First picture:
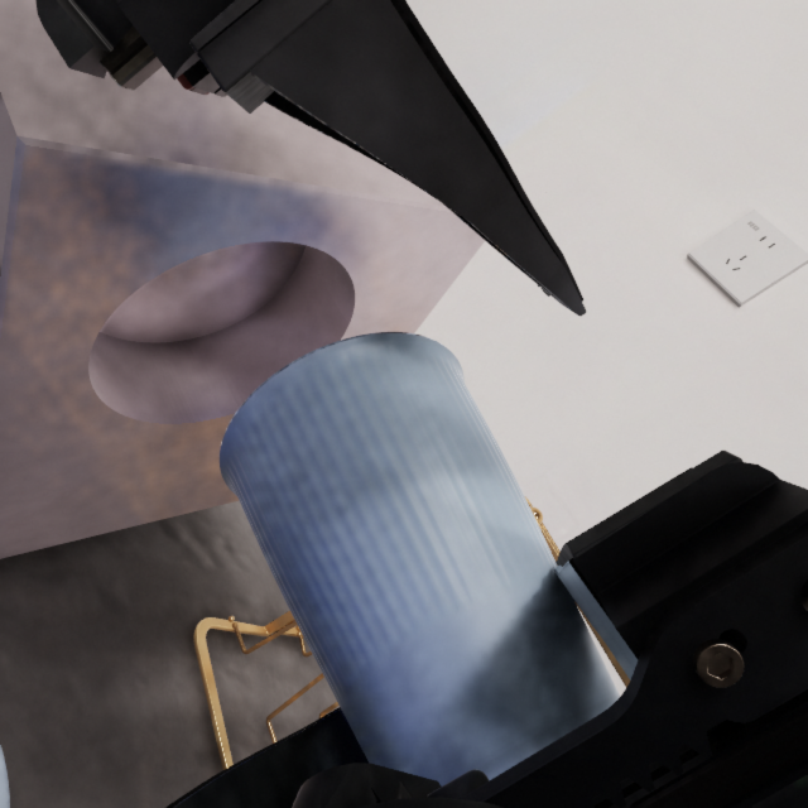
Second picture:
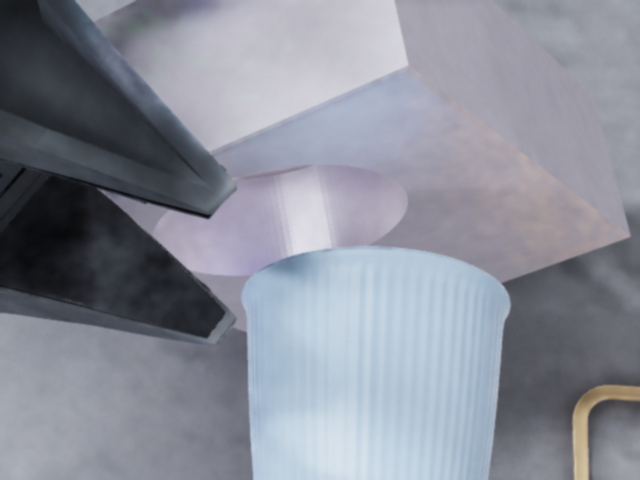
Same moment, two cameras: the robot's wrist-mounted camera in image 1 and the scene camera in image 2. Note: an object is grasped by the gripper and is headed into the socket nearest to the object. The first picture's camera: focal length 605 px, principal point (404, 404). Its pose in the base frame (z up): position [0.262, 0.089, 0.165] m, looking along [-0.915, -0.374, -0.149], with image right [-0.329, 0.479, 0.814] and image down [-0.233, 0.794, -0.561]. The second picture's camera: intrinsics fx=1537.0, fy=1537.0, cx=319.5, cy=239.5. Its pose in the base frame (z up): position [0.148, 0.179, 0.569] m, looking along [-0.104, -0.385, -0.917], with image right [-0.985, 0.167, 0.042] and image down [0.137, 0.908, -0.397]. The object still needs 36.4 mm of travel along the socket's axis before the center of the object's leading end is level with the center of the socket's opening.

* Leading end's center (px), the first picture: (348, 429)
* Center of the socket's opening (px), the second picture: (280, 224)
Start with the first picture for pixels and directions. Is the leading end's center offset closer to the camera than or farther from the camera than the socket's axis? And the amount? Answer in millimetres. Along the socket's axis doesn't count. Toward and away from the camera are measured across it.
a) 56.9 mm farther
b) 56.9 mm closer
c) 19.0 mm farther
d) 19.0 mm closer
c
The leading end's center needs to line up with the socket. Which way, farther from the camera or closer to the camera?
Closer
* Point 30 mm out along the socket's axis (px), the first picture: (272, 420)
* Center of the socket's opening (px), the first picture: (234, 344)
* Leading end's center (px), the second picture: (375, 301)
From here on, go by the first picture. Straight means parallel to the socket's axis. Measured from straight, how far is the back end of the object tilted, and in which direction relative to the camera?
12°, toward the camera
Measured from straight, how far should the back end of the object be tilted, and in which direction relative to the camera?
12°, away from the camera
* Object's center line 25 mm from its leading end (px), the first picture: (378, 489)
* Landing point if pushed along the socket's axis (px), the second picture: (355, 198)
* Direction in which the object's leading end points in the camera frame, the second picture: [0.04, -0.91, 0.42]
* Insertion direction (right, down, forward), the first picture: [-0.48, -0.79, 0.37]
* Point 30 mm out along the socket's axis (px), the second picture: (295, 307)
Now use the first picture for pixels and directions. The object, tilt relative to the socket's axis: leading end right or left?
Right
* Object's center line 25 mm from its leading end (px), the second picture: (373, 375)
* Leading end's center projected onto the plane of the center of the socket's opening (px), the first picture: (302, 346)
